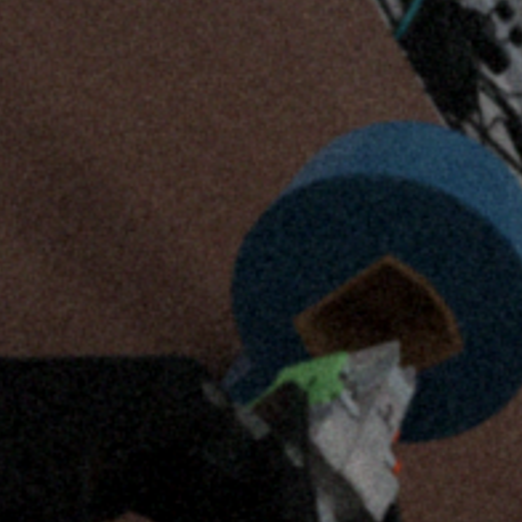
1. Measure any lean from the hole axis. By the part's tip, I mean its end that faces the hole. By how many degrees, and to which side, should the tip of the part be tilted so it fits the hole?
5° to the left
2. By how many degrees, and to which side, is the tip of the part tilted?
5° to the right
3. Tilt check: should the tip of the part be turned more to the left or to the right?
left
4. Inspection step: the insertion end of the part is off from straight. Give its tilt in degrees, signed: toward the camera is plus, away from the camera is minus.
6°
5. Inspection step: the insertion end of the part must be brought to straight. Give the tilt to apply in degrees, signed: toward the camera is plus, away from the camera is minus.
-6°
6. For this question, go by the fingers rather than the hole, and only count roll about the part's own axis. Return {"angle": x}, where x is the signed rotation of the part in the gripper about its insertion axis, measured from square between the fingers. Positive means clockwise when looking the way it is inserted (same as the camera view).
{"angle": 7}
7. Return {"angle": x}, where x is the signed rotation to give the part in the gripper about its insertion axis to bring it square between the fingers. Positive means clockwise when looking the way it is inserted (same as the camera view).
{"angle": -7}
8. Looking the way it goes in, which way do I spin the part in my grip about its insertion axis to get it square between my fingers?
Counterclockwise
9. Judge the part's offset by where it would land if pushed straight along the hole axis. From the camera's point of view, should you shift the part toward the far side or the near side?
The near side
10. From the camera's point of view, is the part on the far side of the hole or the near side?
The far side
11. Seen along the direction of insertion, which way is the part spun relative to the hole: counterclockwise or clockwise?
It's spun clockwise.
